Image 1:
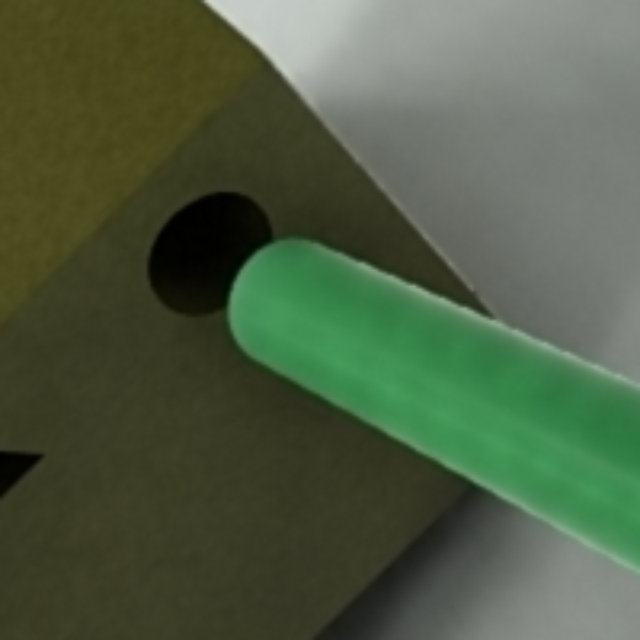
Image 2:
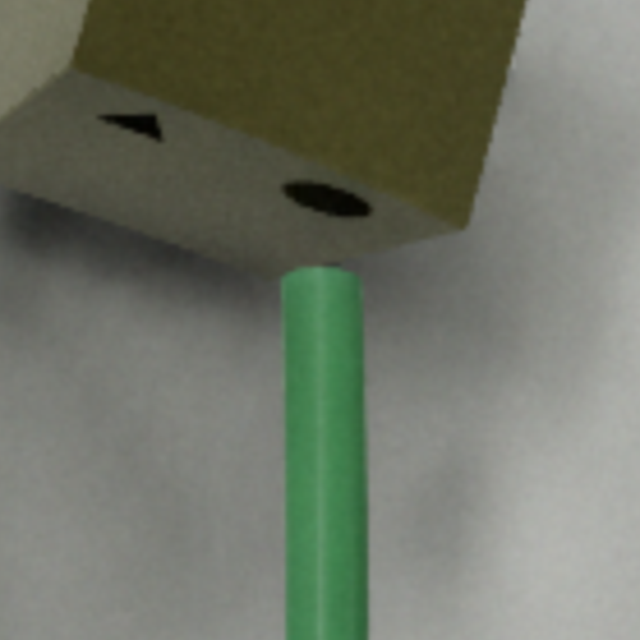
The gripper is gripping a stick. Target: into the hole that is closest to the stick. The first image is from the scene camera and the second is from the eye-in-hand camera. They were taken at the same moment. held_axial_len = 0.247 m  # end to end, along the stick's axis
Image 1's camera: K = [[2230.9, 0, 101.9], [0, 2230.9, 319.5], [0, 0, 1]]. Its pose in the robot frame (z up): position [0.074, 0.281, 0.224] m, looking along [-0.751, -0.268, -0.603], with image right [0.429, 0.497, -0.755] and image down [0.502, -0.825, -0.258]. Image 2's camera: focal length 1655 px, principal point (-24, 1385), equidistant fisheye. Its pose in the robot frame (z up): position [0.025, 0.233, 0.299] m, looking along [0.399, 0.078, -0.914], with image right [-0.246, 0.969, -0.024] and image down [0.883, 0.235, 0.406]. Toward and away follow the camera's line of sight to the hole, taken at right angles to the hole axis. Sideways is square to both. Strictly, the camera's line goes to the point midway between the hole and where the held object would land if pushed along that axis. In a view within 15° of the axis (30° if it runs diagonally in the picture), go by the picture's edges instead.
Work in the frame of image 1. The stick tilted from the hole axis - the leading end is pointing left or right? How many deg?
Left, 10 deg
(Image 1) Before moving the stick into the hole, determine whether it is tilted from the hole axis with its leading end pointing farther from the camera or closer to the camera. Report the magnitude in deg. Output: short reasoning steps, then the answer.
Leading end at (287, 302)
30 mm back along its center line: (583, 452)
If it were straight, that would be at (577, 595)
The difference has a component of 79.8 px closer to the camera
At about 12.23 px/mm, that's 79.8 / 12.23 = 6.5 mm
Its tail end leans asin(6.5 / 30) = 13° that way, so its leading end points farther from the camera
Final answer: Farther, 13 deg
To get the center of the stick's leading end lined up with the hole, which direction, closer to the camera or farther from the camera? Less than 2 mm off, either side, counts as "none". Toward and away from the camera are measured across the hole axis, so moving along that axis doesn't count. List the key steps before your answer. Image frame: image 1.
Image 1: leading end at (287, 302), hole at (211, 254)
Image 2: leading end at (322, 282), hole at (327, 199)
Let g be the gap along the axis, d the offset away from image 1's camera, and s the offset to the right in image 1
s ≈ 1.3 mm
In image 1 it looks 5.3 mm out along the axis: 0.67 g + 0.74 d - 0.01 s = 5.3
In image 2 it looks 8.6 mm out along the axis: 0.94 g + 0.3 d + 0.14 s = 8.6
Solving: g = 9.4 mm, d = -1.3 mm
Final answer: none
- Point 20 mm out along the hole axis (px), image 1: (372, 421)
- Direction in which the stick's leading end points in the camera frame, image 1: [-0.41, -0.25, 0.87]
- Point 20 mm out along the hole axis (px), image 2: (278, 375)
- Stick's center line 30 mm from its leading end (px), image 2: (324, 563)
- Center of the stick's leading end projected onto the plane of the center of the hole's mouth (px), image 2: (344, 202)
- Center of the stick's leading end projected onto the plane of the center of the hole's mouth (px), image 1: (216, 230)
